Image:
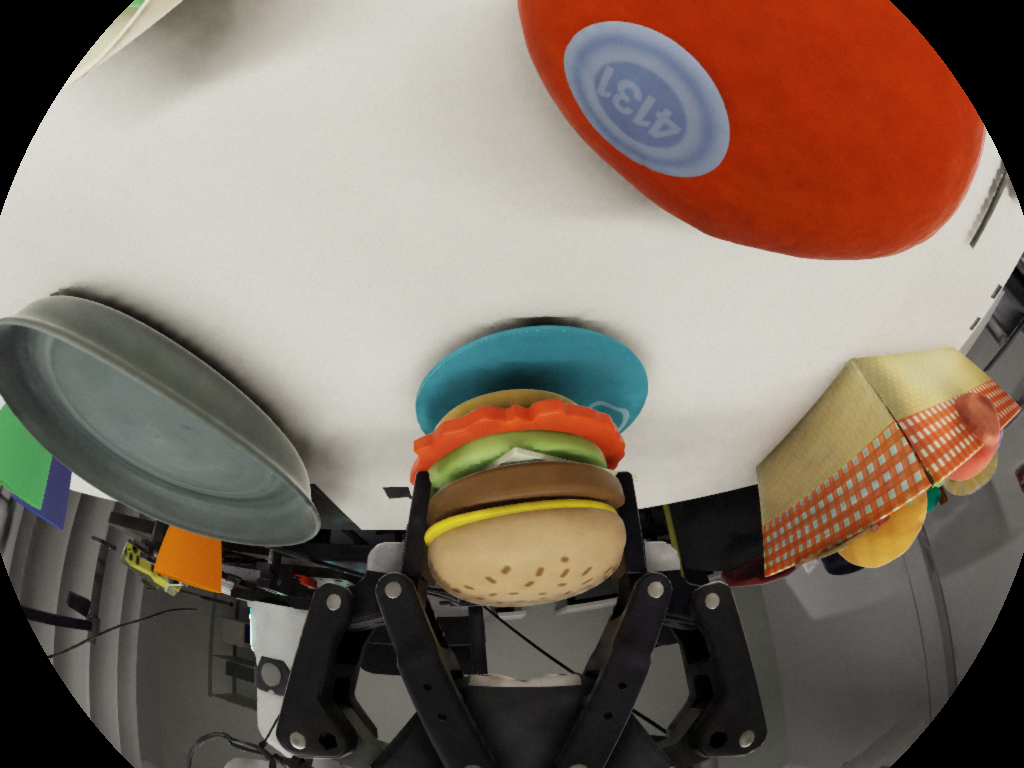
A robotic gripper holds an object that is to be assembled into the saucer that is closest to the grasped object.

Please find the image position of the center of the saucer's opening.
[536, 414]

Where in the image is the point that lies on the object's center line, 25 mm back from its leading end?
[518, 491]

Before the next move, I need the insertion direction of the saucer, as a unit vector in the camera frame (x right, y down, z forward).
[-0.09, -0.78, 0.62]

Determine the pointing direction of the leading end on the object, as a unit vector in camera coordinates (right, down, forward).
[-0.11, -0.75, 0.65]

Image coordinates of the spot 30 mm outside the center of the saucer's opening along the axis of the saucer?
[546, 479]

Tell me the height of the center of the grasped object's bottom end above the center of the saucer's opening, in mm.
10.2

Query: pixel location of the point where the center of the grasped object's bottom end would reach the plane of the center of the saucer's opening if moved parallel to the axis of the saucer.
[508, 412]

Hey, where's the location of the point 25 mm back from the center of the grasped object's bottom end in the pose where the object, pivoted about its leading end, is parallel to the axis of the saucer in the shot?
[517, 492]

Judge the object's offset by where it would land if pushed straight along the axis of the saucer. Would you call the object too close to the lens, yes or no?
Yes

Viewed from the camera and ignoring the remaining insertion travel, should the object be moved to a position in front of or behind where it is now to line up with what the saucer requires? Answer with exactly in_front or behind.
behind

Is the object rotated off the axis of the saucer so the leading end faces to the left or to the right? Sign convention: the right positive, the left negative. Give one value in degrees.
-1

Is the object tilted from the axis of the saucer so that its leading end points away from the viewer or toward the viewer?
Away

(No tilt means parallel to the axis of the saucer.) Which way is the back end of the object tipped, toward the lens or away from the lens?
Toward the lens
